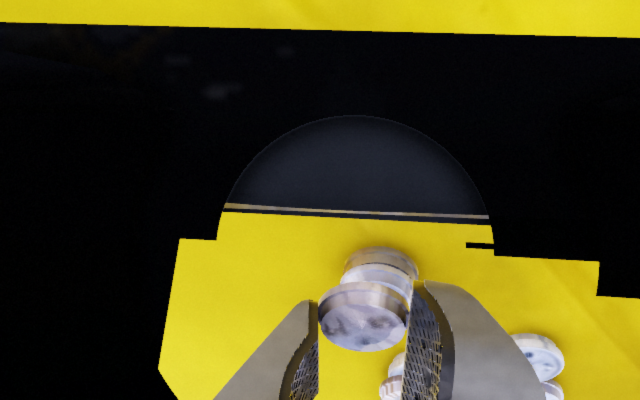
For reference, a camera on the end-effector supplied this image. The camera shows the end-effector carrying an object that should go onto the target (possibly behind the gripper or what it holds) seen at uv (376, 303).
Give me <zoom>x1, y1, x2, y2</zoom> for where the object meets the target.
<zoom>260, 160, 500, 400</zoom>
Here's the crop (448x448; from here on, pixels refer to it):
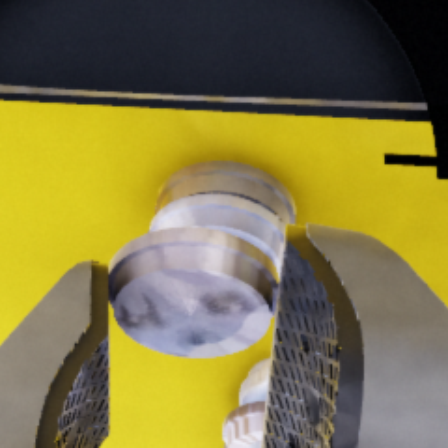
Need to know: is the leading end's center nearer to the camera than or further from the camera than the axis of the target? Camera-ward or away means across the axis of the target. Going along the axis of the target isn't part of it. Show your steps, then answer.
Leading end at [192, 278], target at [216, 268]
Gap along the axis ≈ 17.6 mm
Pushed straight on, it lands at [202, 191]
Its miss has a component of 73.9 px nearer to the camera
Scale that way ≈ 3.74 px/mm
Offset = 73.9 / 3.74 = 19.8 mm
Final answer: nearer
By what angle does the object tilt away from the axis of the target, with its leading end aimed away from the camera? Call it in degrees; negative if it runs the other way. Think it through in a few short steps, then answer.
If it were straight, the object would be seen about 53° from end-on
It's seen about 54° from end-on
Its back end leans 54 - 53 = 1° further from the camera, so its leading end points nearer to the camera
Final answer: -1
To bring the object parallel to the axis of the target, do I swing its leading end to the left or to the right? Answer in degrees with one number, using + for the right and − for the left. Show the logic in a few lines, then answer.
Leading end at [192, 278]
10 mm back along its center line: [190, 336]
If it were straight, that would be at [186, 335]
The difference has a component of 3.8 px to the right
At about 7.0 px/mm, that's 3.8 / 7.0 = 0.5 mm
Its back end leans asin(0.5 / 10) = 3° that way, so its leading end points to the left
Final answer: 3
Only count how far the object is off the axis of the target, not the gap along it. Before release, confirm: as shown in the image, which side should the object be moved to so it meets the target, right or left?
Right
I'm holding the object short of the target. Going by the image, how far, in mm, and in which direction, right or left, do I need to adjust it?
3.7 mm, right
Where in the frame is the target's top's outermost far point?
[212, 306]
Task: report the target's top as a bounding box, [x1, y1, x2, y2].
[152, 225, 282, 307]
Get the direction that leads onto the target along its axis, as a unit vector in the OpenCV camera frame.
[0.15, -0.66, 0.74]
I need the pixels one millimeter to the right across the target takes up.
5.7
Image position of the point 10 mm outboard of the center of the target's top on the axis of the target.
[212, 315]
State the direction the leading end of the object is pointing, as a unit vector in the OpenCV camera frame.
[0.10, -0.67, 0.73]
